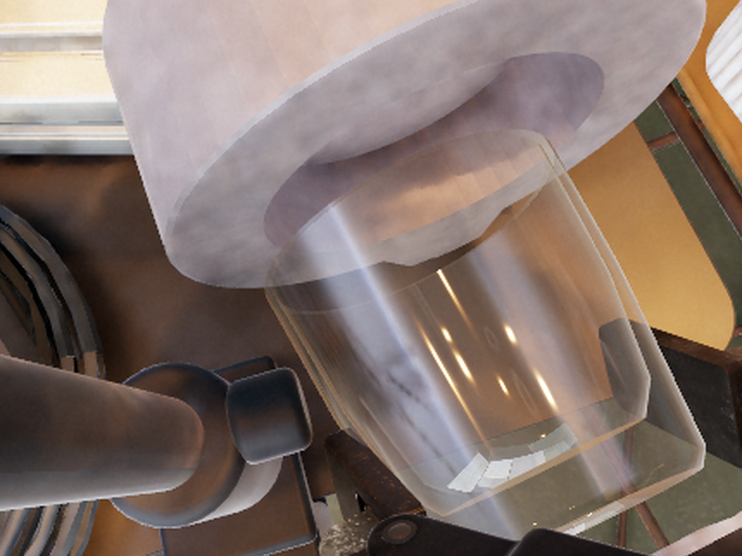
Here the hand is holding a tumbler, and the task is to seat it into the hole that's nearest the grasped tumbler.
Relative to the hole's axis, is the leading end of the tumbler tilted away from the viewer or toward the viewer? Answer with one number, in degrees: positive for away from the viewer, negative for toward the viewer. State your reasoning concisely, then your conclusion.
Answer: If it were straight, the tumbler would be seen about 74° from end-on
It's seen about 69° from end-on
Its back end leans 74 - 69 = 5° toward the viewer, so its leading end points away from the viewer
So: 5
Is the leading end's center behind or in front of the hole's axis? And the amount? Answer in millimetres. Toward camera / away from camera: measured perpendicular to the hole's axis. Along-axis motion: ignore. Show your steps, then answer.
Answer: Leading end at [411, 233], hole at [432, 169]
Gap along the axis ≈ 5.5 mm
Pushed straight in, it lands at [401, 214]
Its miss has a component of 27.8 px away from the viewer
Scale that way ≈ 1.36 px/mm
Offset = 27.8 / 1.36 = 20.4 mm
So: behind, 20.4 mm
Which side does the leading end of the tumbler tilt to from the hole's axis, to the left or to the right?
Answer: left
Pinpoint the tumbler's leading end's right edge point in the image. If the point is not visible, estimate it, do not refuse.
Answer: [554, 155]
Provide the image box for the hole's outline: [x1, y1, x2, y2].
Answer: [263, 51, 604, 252]
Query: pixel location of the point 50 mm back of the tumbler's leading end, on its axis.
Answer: [519, 426]
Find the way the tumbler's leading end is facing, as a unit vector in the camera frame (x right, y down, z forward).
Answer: [-0.39, -0.80, 0.45]
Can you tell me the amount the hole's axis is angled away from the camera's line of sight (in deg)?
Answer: 71°
